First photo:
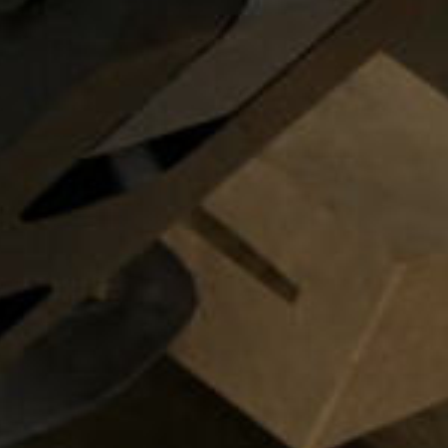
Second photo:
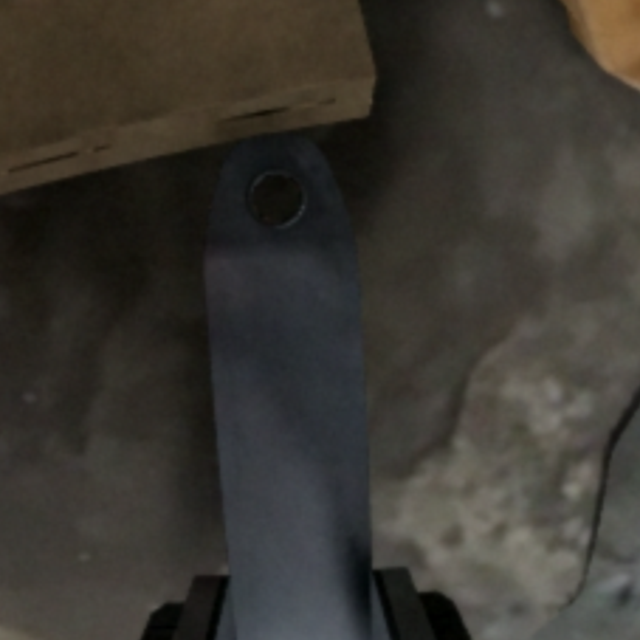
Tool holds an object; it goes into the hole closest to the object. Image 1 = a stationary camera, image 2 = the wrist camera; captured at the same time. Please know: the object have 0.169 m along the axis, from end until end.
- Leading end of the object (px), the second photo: (272, 133)
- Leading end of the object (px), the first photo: (157, 241)
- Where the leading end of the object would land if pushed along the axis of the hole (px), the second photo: (268, 116)
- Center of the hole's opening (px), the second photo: (267, 112)
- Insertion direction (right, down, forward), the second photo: [-0.18, -0.98, -0.02]

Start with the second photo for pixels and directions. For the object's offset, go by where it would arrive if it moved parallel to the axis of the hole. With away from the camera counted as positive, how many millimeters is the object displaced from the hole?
2.0 mm

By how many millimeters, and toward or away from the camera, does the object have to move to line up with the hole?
2.0 mm toward the camera.
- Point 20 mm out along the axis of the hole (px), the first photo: (41, 259)
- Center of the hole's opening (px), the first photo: (189, 214)
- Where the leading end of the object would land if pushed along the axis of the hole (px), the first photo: (179, 234)
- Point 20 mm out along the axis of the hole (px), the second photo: (290, 225)
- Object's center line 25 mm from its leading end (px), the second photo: (281, 280)

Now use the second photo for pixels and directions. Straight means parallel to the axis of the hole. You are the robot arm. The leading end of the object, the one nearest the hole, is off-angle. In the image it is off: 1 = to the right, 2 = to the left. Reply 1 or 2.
1

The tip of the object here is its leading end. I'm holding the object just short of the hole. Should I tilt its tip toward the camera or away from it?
Away from the camera.

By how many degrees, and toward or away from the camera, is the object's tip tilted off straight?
10 degrees, toward the camera.
